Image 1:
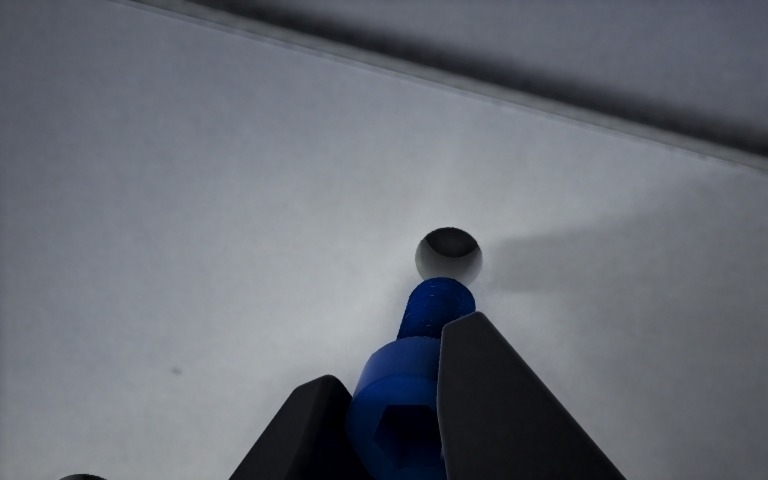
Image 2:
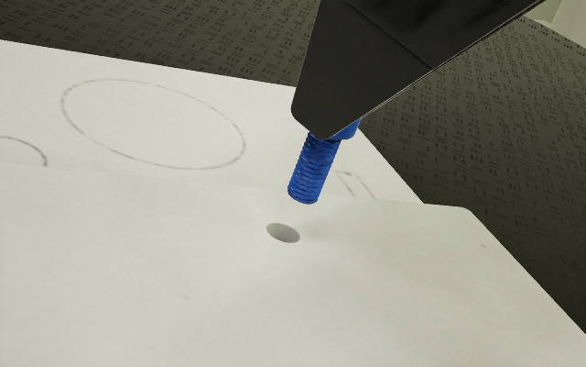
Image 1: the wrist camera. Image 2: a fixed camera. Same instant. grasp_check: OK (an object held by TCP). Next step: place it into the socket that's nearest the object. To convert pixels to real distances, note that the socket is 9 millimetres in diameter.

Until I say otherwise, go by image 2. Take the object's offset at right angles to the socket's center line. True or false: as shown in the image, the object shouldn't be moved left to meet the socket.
False
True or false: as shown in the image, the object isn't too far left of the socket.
True
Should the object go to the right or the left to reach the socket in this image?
The left
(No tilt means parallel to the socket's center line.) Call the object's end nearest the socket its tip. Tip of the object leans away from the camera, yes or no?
Yes
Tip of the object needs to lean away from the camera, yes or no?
No
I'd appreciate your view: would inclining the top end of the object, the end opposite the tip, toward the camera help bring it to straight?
No
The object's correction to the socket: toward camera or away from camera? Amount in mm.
Away from camera, 1.2 mm.
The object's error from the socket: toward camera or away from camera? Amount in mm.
Toward camera, 1.2 mm.
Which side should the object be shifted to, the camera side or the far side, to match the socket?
The far side, 1.2 mm.
